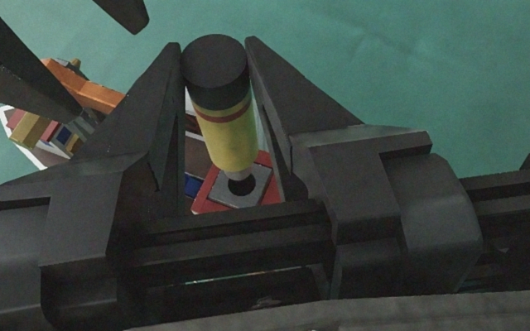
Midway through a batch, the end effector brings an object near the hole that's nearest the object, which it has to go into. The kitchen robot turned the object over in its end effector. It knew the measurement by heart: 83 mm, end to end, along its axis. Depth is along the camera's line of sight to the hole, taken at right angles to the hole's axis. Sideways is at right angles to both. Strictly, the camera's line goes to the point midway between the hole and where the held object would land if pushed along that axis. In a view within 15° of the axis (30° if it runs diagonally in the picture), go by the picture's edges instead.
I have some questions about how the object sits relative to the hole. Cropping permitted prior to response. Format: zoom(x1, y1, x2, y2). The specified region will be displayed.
zoom(190, 100, 290, 200)
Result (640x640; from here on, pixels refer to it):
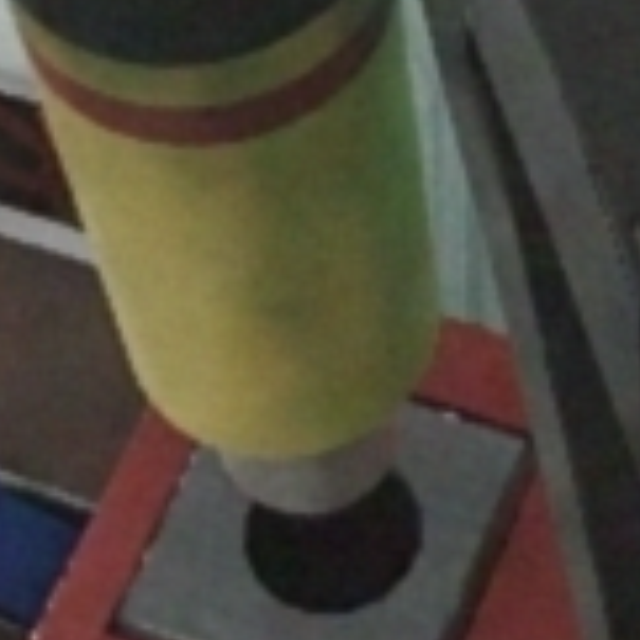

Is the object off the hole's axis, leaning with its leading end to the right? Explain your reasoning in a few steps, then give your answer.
Leading end at x=313, y=445
50 mm back along its center line: x=231, y=94
If it were straight, that would be at x=166, y=109
The difference has a component of 65.3 px to the right
At about 16.46 px/mm, that's 65.3 / 16.46 = 4.0 mm
Its top leans asin(4.0 / 50) = 5° that way, so its leading end points to the left
Answer: No

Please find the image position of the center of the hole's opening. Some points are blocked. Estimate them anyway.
x=332, y=530

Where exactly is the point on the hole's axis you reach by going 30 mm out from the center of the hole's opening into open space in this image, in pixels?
x=260, y=370

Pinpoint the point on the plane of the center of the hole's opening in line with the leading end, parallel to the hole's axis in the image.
x=343, y=513
